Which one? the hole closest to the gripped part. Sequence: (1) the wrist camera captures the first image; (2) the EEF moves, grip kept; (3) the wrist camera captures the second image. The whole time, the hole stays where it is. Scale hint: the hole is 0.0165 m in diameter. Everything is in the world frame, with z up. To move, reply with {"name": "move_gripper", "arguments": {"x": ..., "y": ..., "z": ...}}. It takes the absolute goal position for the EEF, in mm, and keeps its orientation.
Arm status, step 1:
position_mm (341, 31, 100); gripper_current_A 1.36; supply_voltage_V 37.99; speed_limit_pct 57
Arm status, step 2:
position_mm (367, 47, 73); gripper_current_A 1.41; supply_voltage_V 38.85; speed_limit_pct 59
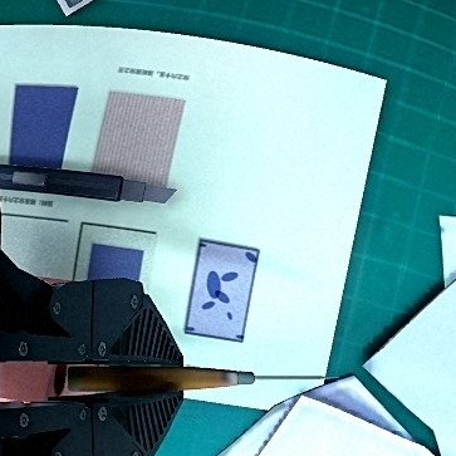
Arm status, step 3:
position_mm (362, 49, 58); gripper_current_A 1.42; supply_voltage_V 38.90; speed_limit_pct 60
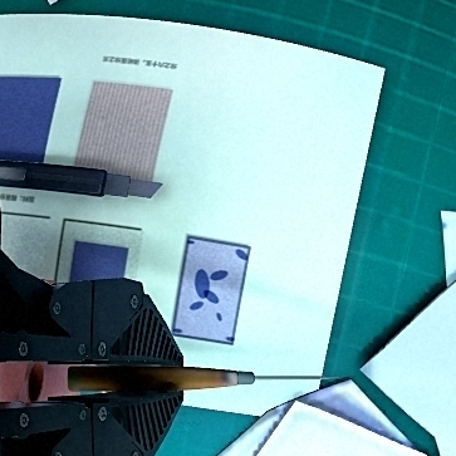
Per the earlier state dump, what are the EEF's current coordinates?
(362, 49, 58)
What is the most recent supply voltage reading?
38.90 V
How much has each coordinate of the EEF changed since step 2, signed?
(-5, 2, -15)
